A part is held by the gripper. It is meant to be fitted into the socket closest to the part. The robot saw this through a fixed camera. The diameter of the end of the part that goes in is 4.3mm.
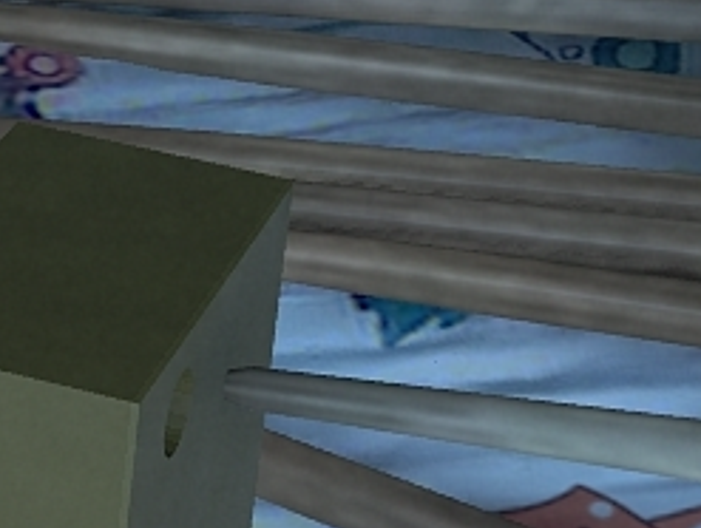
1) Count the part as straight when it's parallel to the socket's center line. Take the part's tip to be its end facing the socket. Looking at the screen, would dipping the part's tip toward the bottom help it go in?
No
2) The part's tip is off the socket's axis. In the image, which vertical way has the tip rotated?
Down
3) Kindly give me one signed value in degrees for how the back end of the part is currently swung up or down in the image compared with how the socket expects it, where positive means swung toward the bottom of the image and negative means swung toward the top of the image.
-5°
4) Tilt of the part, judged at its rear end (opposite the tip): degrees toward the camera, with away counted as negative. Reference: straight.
5°
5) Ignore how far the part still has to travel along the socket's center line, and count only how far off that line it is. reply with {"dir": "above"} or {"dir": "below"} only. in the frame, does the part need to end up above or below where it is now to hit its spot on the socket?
{"dir": "below"}
